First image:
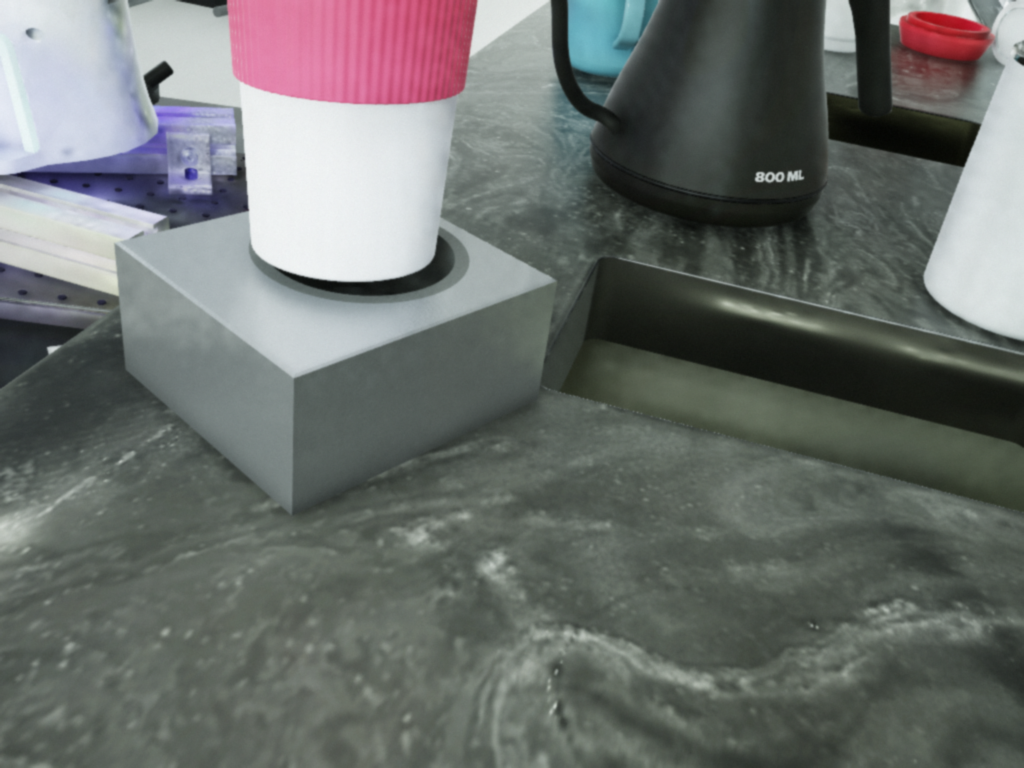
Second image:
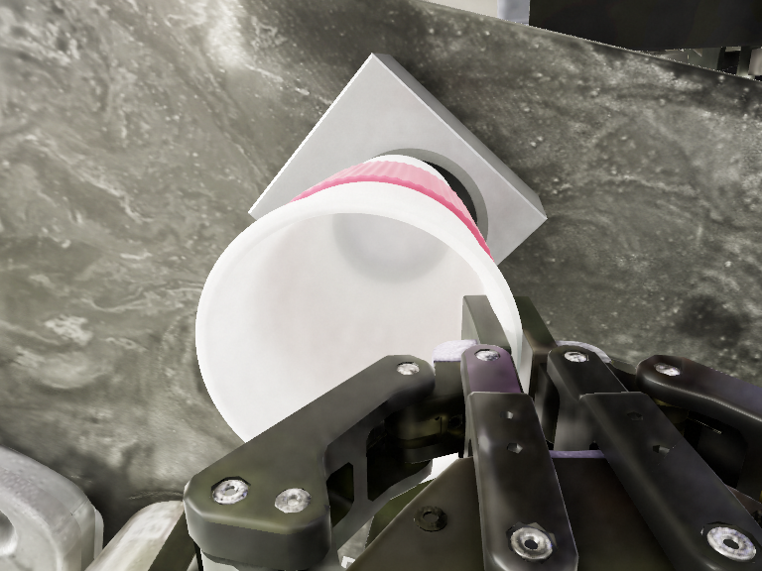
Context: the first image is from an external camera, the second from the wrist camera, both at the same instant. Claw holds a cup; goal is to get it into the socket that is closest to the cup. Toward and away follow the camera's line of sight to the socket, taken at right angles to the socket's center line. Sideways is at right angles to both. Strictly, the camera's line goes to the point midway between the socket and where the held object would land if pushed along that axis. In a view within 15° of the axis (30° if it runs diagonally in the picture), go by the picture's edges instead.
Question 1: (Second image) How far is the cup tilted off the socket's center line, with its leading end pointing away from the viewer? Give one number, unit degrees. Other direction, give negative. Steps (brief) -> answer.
If it were straight, the cup would be seen about 17° from end-on
It's seen about 14° from end-on
Its tail end leans 17 - 14 = 3° toward the viewer, so its leading end points away from the viewer
=> 3
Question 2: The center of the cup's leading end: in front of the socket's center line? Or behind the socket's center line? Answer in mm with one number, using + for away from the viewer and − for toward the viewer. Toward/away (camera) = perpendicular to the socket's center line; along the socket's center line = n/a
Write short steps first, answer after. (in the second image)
The second image: leading end at [394, 218], socket at [409, 226]
The first image: leading end at [344, 248], socket at [361, 250]
Let g be the gap along the axis, d the offset away from the second image's camera, and s the offset to the right in the second image
s ≈ -9.4 mm
In the second image it looks -0.3 mm out along the axis: 0.29 g + 0.95 d + 0.05 s = -0.3
In the first image it looks 0.4 mm out along the axis: 0.9 g - 0.25 d + 0.35 s = 0.4
Solving: g = 3.8 mm, d = -1.0 mm
=> -1.0
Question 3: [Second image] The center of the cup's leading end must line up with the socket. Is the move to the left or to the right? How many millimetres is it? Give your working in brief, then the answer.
Leading end at [394, 218], socket at [409, 226]
Gap along the axis ≈ 3.9 mm
Pushed straight in, it lands at [395, 216]
Its miss has a component of 17.2 px to the left
Scale that way ≈ 1.83 px/mm
Offset = 17.2 / 1.83 = 9.4 mm
=> Right, 9.4 mm
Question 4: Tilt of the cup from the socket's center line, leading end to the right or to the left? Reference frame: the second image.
Left
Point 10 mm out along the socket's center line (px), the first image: [362, 226]
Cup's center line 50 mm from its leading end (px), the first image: [349, 115]
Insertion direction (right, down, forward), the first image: [-0.12, 0.84, 0.53]
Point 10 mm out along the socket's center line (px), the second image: [407, 231]
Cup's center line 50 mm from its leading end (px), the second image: [387, 245]
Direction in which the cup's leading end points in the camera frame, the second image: [0.09, -0.35, 0.93]
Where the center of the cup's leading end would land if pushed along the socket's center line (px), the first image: [344, 257]
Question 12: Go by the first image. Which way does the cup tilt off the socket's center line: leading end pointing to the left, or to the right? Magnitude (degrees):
0°
